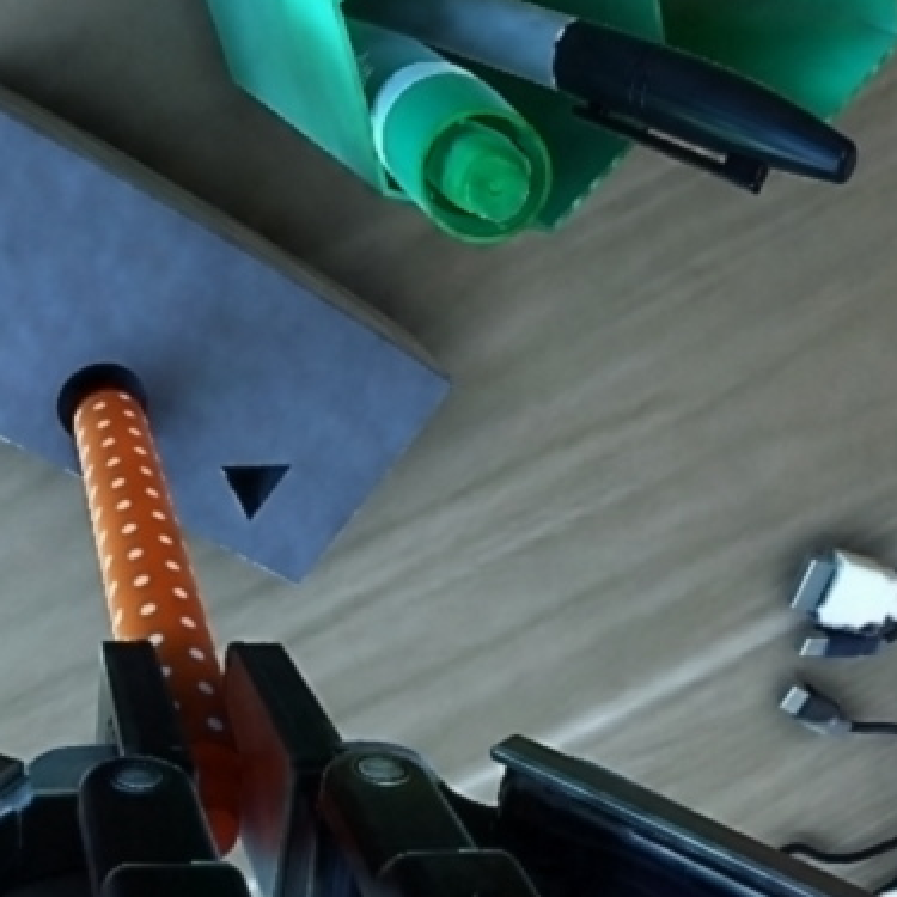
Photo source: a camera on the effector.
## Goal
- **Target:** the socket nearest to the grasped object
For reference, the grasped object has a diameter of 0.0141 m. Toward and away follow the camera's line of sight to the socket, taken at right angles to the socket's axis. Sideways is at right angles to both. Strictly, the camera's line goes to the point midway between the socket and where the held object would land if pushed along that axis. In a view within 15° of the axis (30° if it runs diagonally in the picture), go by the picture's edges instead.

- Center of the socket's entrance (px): (102, 404)
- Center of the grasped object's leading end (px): (108, 418)
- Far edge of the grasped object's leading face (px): (119, 447)
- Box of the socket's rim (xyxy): [57, 363, 146, 445]
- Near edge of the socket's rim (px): (87, 366)
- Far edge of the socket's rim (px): (116, 442)
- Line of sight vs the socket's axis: 27°
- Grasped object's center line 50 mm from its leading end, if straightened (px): (157, 551)
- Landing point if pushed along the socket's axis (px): (107, 416)

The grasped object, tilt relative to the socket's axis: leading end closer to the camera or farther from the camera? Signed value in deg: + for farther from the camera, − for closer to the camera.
+1

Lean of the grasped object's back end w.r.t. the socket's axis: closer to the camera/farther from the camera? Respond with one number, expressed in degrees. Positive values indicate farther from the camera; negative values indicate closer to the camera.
-1

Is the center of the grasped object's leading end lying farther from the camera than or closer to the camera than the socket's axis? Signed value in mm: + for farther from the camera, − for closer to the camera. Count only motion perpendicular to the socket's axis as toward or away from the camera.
+2.9

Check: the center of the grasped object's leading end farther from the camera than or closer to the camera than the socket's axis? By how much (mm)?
Farther, 2.9 mm

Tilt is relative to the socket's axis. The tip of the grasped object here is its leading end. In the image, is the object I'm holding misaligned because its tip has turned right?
Yes

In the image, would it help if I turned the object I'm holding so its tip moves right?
No
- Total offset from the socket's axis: 2.9 mm
